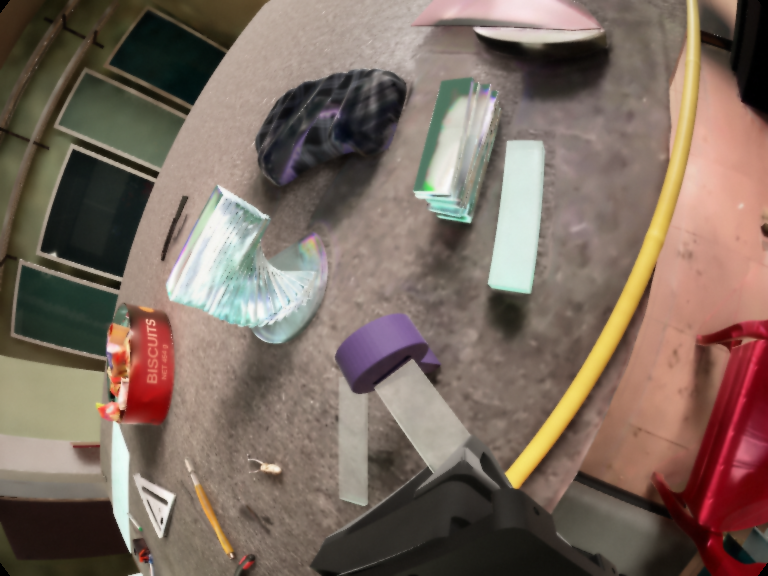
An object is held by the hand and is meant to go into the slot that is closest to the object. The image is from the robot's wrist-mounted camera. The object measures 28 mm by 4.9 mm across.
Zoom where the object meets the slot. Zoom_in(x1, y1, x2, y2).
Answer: zoom_in(310, 290, 500, 480)
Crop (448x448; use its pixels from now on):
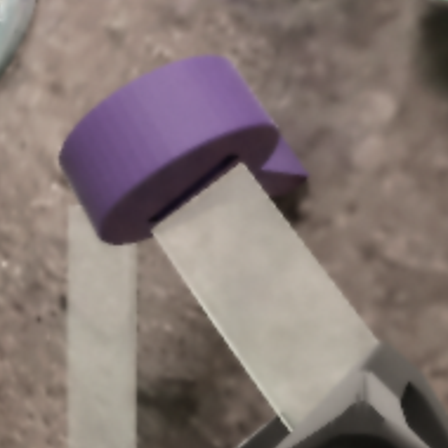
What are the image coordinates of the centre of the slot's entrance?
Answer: [192, 189]
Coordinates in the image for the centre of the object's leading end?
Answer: [197, 197]
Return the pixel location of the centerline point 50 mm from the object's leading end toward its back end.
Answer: [317, 363]
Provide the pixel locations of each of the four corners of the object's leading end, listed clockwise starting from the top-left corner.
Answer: [149, 229], [241, 161], [245, 165], [156, 232]
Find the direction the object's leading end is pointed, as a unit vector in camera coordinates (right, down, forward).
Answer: [-0.53, -0.68, 0.50]
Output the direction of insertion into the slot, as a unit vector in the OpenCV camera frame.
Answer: [-0.49, -0.72, 0.49]
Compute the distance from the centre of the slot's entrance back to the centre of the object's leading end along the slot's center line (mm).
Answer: 2.5 mm
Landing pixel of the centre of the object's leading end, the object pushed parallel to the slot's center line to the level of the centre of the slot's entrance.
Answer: [192, 189]
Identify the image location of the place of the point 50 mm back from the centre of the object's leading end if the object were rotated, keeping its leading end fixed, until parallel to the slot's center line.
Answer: [307, 370]
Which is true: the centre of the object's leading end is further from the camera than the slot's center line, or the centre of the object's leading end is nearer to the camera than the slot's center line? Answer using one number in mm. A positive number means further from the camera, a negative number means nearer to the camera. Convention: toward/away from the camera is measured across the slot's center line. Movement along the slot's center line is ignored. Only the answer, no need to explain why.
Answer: 0.2
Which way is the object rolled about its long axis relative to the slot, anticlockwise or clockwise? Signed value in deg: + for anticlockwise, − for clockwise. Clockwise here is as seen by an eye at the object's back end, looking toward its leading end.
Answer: -17
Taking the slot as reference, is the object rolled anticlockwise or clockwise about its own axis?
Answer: clockwise
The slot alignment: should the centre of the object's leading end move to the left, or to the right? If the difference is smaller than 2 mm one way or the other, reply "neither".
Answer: neither
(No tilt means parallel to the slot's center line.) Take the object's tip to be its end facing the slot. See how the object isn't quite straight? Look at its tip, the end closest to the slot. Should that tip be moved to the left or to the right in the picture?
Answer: Right
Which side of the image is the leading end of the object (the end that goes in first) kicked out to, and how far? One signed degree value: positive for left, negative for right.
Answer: 3°
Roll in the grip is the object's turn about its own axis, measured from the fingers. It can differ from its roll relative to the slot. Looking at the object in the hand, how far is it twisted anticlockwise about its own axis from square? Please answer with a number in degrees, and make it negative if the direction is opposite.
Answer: -18
